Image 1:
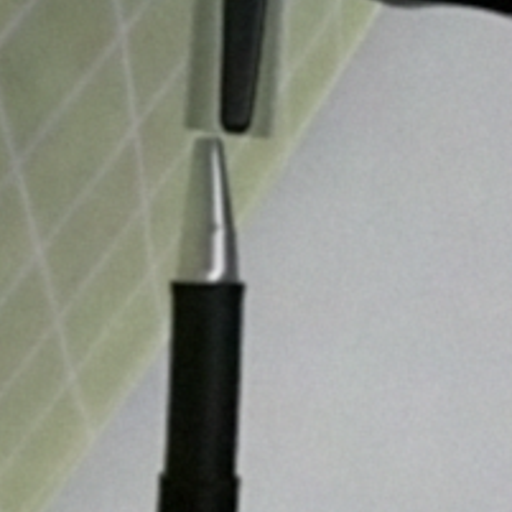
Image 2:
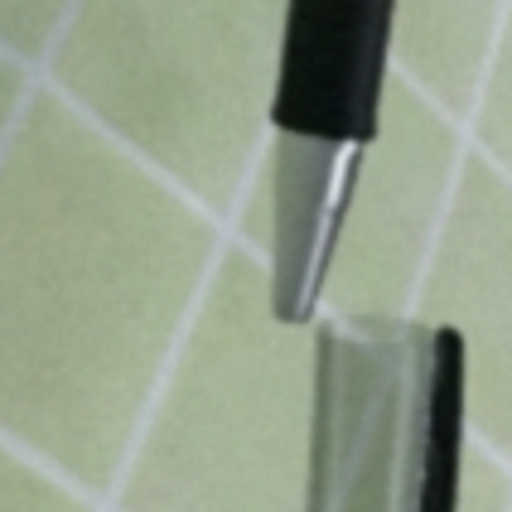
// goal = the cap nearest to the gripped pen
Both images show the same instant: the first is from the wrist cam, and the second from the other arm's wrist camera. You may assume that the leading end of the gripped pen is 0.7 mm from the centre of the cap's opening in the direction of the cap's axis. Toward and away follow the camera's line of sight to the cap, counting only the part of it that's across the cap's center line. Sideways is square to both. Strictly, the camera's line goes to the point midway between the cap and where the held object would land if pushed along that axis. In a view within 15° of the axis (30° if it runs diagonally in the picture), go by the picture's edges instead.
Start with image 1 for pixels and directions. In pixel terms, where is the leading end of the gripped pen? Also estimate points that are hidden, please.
[208, 137]

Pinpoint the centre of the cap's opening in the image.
[227, 133]

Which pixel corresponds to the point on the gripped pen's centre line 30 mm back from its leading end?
[203, 415]

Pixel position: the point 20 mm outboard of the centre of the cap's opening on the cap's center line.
[205, 326]

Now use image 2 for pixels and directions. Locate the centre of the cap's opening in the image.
[375, 329]

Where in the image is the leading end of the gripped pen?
[289, 319]

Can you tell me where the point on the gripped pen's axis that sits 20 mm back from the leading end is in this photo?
[331, 71]

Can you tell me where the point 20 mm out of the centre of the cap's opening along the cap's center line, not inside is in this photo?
[384, 77]

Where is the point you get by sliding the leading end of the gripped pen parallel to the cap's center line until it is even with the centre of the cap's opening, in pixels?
[289, 328]

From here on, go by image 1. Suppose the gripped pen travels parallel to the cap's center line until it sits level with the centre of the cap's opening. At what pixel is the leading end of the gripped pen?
[208, 130]

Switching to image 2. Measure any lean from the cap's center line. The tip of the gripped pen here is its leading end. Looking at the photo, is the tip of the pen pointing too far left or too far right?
It's pointing too far left.

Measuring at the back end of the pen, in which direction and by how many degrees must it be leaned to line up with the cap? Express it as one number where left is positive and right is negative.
+8°
